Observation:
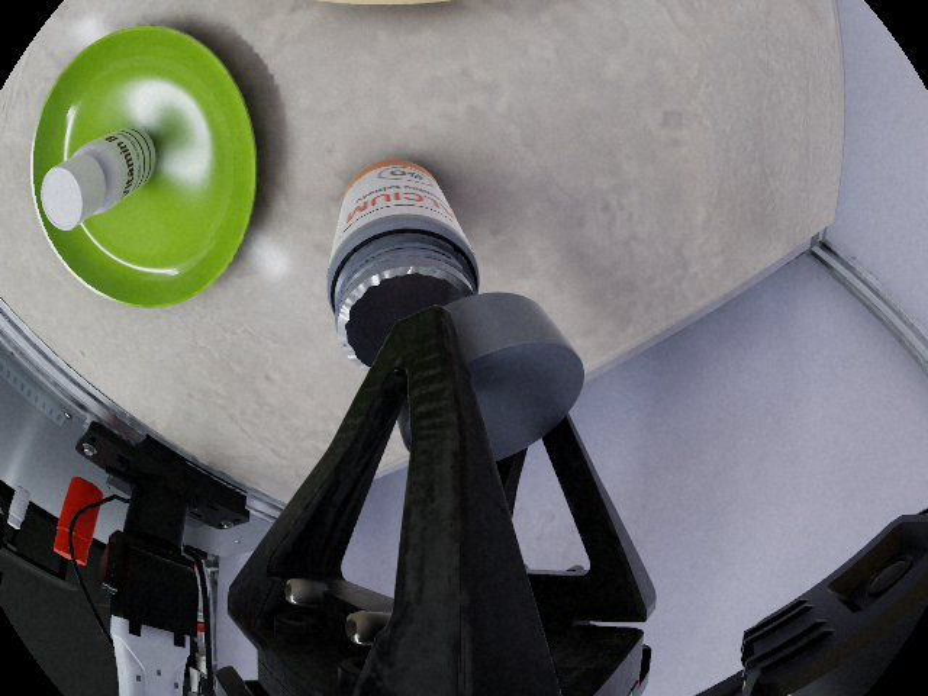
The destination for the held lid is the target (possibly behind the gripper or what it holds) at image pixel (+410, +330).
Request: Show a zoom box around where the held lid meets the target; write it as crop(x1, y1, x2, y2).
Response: crop(300, 120, 700, 520)
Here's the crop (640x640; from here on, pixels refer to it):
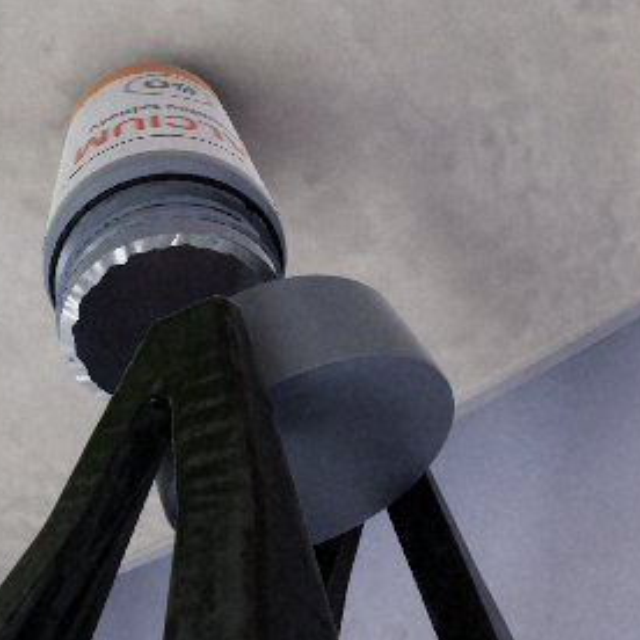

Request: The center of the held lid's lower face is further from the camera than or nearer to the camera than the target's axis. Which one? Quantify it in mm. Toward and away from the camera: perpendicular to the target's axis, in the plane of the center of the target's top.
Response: further, 9.5 mm

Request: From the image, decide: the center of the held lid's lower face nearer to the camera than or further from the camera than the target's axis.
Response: further

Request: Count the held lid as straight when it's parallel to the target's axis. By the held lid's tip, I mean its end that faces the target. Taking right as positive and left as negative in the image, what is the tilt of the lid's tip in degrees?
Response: -7°

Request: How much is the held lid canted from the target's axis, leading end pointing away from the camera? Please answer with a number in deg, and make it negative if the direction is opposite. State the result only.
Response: -3

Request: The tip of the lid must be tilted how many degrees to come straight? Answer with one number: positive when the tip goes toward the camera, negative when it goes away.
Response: -3°
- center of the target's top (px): [176, 336]
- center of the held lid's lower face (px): [279, 394]
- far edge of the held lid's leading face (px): [291, 470]
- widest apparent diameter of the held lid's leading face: 283 px
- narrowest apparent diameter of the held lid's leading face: 183 px
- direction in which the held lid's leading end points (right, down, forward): [-0.33, -0.66, 0.68]
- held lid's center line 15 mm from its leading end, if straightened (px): [301, 461]
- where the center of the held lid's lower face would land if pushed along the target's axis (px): [266, 355]
